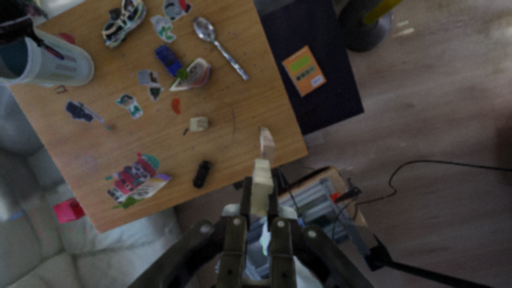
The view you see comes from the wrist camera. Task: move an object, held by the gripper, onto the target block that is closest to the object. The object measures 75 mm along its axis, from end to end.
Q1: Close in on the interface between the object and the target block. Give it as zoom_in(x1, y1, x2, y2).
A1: zoom_in(220, 110, 320, 210)
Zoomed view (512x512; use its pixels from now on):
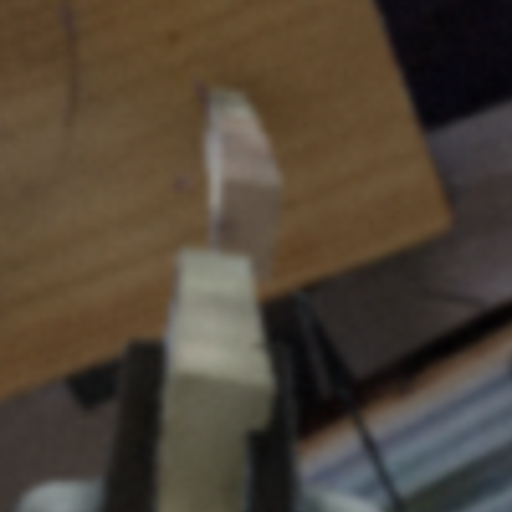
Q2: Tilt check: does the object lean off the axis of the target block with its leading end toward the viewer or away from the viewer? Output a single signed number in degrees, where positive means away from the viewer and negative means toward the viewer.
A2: 1
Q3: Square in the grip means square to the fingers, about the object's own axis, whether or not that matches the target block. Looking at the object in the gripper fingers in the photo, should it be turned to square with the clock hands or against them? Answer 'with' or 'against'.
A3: against
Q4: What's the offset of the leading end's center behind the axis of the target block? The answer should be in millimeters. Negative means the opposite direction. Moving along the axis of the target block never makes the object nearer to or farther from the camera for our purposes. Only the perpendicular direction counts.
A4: 9.8
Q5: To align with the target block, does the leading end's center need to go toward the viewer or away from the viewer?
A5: Toward
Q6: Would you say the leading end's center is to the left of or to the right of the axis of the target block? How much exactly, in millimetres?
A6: 10.5 mm left
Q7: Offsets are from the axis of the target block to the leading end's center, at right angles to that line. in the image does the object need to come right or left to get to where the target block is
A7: right
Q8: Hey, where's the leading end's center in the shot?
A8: (205, 305)
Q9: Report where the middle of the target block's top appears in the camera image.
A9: (246, 232)
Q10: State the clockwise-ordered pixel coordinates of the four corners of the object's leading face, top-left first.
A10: (180, 246), (248, 256), (229, 363), (163, 353)
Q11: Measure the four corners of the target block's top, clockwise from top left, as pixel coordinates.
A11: (220, 178), (283, 184), (271, 285), (209, 278)
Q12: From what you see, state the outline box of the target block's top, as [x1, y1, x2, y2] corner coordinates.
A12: [209, 178, 283, 285]
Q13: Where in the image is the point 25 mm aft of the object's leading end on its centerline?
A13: (205, 344)
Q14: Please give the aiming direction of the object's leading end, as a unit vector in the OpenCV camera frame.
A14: [0.02, -0.17, 0.99]
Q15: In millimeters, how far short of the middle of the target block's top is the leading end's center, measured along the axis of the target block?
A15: Hard to tell when looking along the axis: probably 5 to 30 mm. A side view would help.
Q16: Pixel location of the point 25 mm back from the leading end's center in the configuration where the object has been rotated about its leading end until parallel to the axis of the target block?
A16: (204, 346)
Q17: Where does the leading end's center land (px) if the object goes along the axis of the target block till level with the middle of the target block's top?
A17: (205, 273)
